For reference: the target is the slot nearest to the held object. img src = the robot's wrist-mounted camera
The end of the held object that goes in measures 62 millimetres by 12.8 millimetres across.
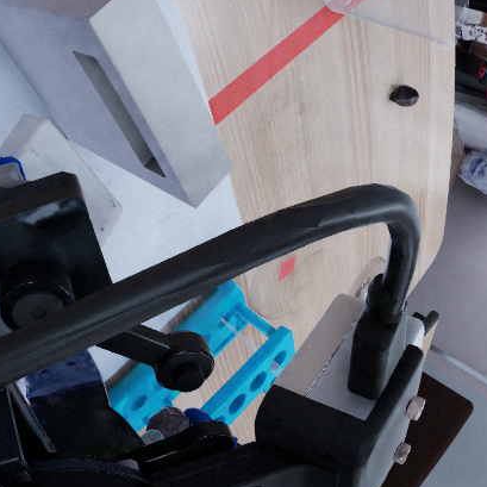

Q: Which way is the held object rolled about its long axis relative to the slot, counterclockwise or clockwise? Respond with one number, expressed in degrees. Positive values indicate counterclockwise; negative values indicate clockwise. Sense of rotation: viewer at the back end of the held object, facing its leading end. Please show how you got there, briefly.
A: Across its leading end, its midline runs from [37, 112] to [115, 205]
Matched to the slot, that would run from [36, 112] to [116, 205]
So it's rolled about 1° clockwise
So: -1
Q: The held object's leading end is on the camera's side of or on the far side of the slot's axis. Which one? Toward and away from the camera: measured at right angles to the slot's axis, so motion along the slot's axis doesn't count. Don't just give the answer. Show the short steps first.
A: Leading end at [79, 162], slot at [122, 118]
Gap along the axis ≈ 21.1 mm
Pushed straight in, it lands at [117, 125]
Its miss has a component of 9.0 px away from the camera
Scale that way ≈ 0.79 px/mm
Offset = 9.0 / 0.79 = 11.4 mm
So: far side
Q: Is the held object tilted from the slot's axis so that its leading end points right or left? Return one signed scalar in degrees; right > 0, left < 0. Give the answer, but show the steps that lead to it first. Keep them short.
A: Leading end at [79, 162]
10 mm back along its center line: [66, 183]
If it were straight, that would be at [61, 181]
The difference has a component of 5.0 px right
At about 2.63 px/mm, that's 5.0 / 2.63 = 1.9 mm
Its back end leans asin(1.9 / 10) = 11° that way, so its leading end points left
So: -11
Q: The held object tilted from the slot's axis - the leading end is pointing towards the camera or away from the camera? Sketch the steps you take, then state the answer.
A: If it were straight, the held object would be seen about 78° from end-on
It's seen about 71° from end-on
Its back end leans 78 - 71 = 7° towards the camera, so its leading end points away from the camera
So: away
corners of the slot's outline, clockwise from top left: [70, 49], [96, 57], [167, 179], [143, 166]
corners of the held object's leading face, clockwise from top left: [26, 110], [49, 114], [126, 208], [104, 202]
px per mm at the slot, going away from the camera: 0.8
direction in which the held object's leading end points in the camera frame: [0.51, -0.82, 0.27]
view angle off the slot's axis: 72 deg
